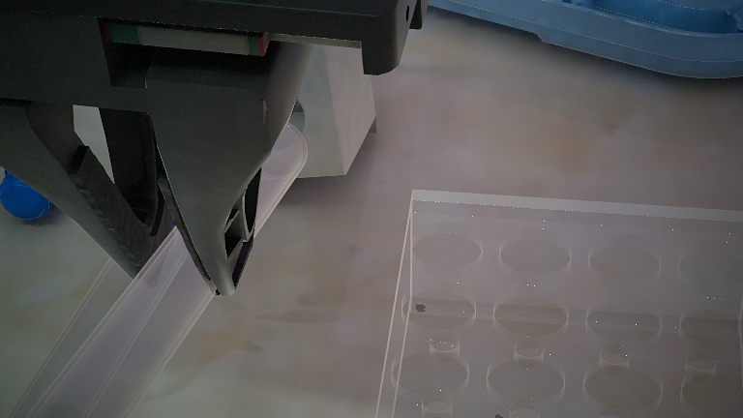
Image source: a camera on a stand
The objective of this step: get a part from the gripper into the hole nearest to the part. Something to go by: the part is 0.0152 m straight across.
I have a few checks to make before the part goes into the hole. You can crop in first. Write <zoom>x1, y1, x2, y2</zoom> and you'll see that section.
<zoom>180, 30, 370, 220</zoom>
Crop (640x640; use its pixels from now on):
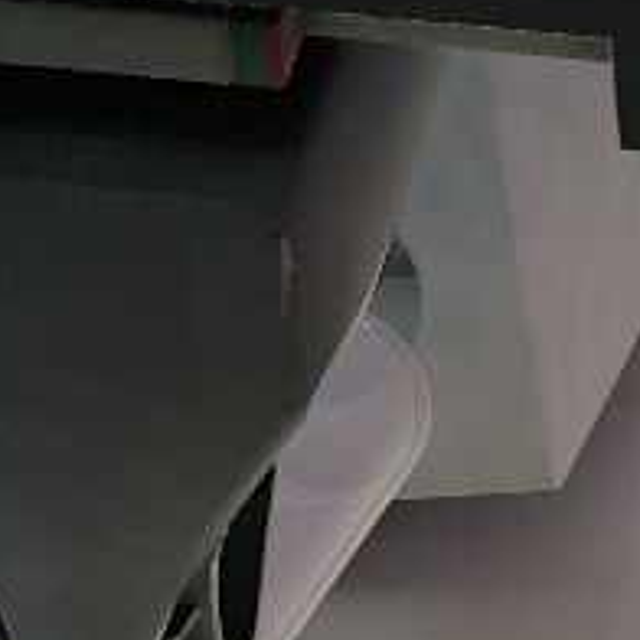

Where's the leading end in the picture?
(326, 403)

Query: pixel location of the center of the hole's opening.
(306, 296)

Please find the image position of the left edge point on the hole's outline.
(191, 287)

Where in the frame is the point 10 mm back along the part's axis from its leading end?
(290, 450)

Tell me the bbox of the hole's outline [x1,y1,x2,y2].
[191, 185, 422, 405]

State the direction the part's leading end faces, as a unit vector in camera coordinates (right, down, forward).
[0.19, -0.36, 0.91]

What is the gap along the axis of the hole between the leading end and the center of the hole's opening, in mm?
7.9 mm

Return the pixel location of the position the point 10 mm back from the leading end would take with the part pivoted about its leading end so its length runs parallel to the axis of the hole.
(292, 458)

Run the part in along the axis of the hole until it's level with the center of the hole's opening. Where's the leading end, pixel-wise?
(351, 361)

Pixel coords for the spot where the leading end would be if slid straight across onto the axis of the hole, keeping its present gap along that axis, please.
(279, 337)

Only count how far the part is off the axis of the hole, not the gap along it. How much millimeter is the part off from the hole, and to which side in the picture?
3.2 mm to the right

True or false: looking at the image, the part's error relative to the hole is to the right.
True

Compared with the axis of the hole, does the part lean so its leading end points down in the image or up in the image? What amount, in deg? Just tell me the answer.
Down, 3°

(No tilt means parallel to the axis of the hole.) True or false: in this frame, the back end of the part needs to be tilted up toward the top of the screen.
False

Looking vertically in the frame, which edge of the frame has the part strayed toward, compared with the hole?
The bottom edge

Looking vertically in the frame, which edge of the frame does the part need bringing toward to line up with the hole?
The top edge

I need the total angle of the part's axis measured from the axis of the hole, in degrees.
3°
